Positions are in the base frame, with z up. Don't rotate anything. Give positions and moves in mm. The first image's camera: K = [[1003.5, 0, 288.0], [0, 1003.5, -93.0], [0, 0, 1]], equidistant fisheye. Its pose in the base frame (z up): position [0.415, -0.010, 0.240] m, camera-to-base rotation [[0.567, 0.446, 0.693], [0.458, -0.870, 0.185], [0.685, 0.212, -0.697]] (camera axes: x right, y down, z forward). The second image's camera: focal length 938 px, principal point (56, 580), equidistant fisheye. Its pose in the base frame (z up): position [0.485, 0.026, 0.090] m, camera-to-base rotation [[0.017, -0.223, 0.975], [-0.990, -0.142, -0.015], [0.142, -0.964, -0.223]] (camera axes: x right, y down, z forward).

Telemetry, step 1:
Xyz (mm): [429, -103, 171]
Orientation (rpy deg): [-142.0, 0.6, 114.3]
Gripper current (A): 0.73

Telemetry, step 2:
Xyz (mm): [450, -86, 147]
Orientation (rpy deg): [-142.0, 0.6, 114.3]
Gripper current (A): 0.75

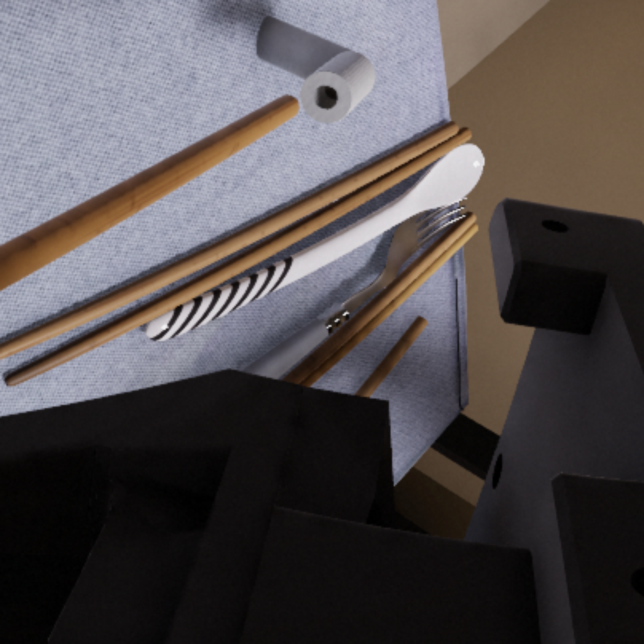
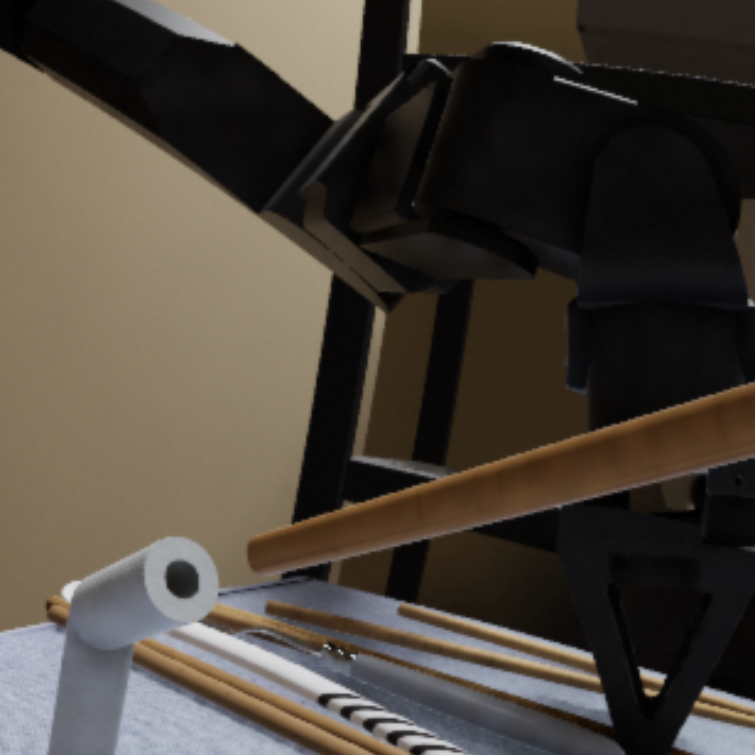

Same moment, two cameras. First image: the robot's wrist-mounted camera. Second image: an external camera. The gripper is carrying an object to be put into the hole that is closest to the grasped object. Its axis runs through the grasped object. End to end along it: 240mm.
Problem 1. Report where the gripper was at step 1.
[429, -103, 171]
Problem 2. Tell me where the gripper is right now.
[450, -86, 147]
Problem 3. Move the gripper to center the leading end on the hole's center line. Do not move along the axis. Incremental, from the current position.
[3, -3, 3]
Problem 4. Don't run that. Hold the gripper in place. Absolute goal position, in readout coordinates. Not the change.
[450, -86, 147]
